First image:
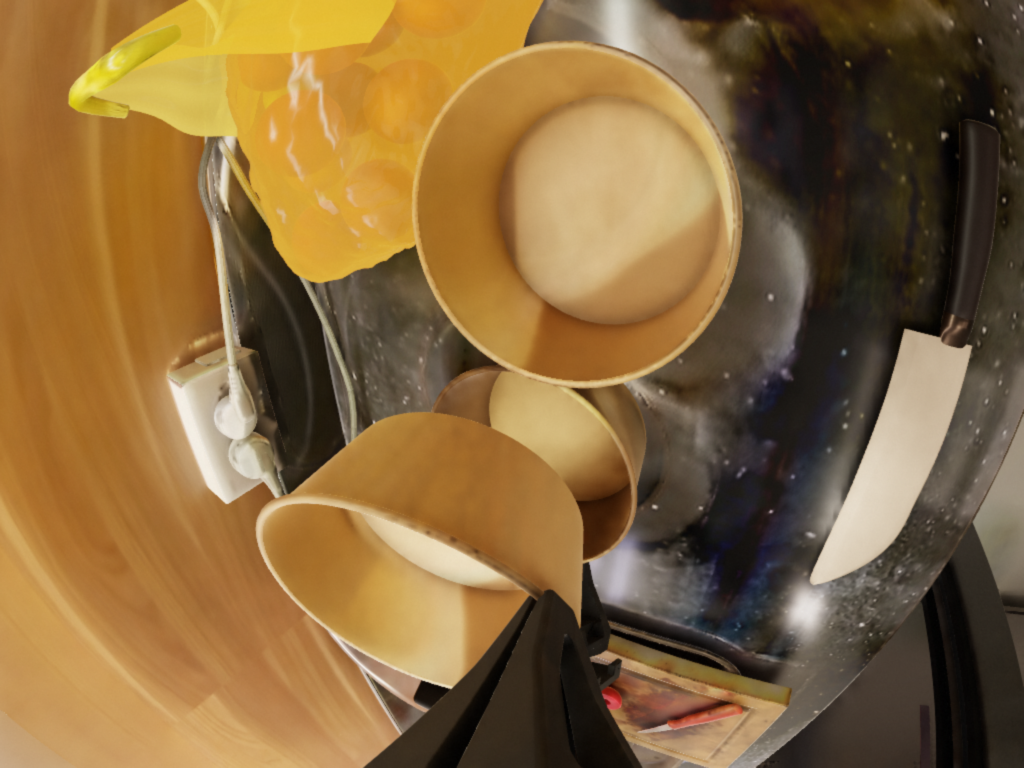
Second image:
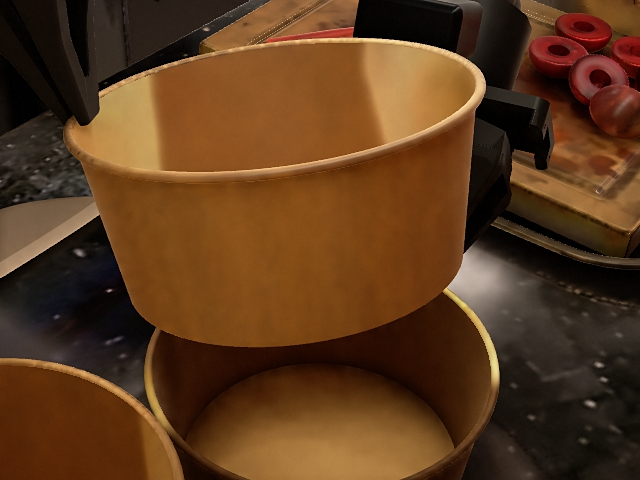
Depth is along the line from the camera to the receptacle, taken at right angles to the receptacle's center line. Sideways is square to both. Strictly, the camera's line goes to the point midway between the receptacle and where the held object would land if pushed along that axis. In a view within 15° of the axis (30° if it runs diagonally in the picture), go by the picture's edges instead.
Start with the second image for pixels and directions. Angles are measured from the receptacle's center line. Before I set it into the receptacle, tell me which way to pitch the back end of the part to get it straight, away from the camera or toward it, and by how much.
Toward the camera by 13°
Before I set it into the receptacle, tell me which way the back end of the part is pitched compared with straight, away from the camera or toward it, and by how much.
Away from the camera by 13°
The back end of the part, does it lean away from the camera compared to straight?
Yes
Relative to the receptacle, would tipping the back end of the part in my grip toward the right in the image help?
Yes
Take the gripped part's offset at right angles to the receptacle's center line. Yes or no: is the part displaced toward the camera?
Yes
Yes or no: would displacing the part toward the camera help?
No
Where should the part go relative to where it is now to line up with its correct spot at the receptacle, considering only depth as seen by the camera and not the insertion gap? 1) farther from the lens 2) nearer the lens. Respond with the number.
1
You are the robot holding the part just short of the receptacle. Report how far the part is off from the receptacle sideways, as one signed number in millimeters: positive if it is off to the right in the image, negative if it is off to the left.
-10.7 mm
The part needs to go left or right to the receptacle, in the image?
Right
